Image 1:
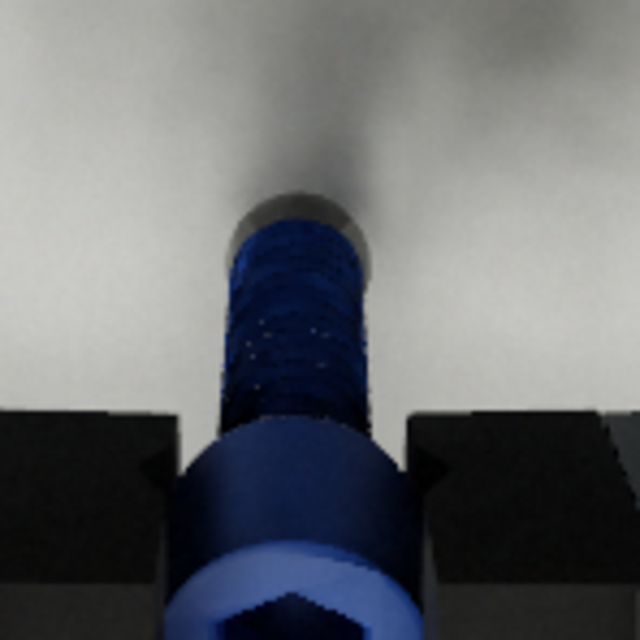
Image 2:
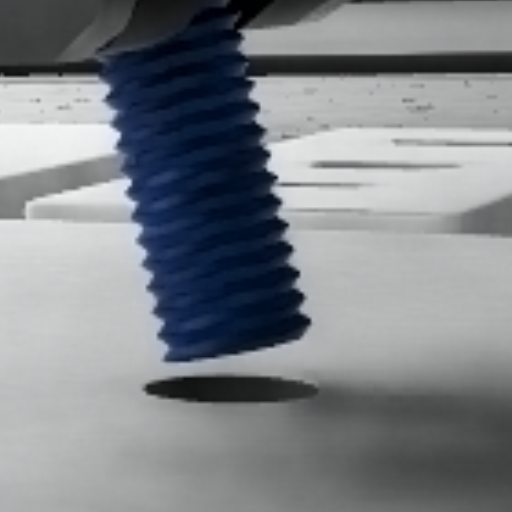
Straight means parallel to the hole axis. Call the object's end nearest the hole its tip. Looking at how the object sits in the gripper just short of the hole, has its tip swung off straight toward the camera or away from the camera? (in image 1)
Its tip has swung 11° toward the camera.
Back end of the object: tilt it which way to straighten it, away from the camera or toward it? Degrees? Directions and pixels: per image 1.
Toward the camera, 11°
